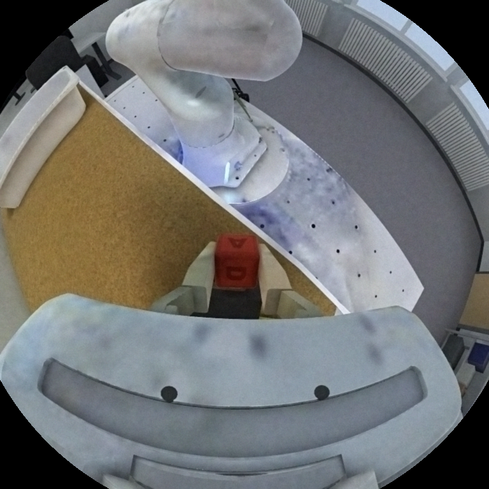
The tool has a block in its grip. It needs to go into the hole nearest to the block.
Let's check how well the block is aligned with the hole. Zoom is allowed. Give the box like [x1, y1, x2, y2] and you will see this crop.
[150, 230, 290, 370]
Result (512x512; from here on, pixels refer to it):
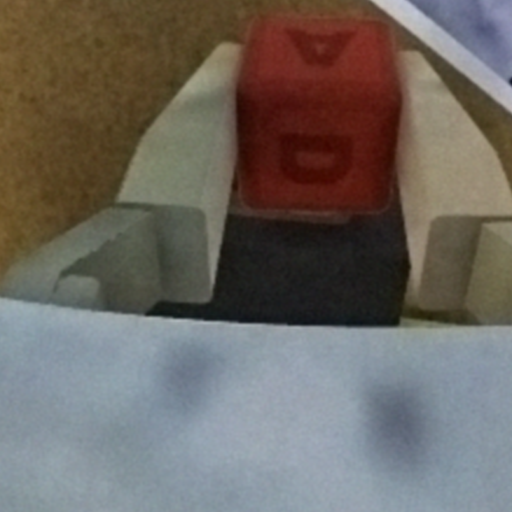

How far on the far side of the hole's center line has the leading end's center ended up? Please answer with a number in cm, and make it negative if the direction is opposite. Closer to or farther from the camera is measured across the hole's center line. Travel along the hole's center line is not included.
-1.79

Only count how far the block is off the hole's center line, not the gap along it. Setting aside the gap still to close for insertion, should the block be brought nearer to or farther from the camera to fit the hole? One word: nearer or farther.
farther

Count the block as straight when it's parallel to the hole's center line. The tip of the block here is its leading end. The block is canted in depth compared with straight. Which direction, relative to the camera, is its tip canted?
Away from the camera

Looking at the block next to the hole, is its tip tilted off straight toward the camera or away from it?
Its tip is tilted off away from the camera.

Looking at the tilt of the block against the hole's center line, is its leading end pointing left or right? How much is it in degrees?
3 deg right

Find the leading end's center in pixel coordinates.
(315, 170)

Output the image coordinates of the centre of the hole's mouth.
(266, 169)

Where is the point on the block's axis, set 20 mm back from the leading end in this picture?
(317, 102)

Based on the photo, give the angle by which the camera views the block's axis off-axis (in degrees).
50

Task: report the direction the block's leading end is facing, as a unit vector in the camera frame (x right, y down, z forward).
[-0.06, 0.86, 0.50]

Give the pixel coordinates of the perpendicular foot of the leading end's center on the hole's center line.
(269, 132)
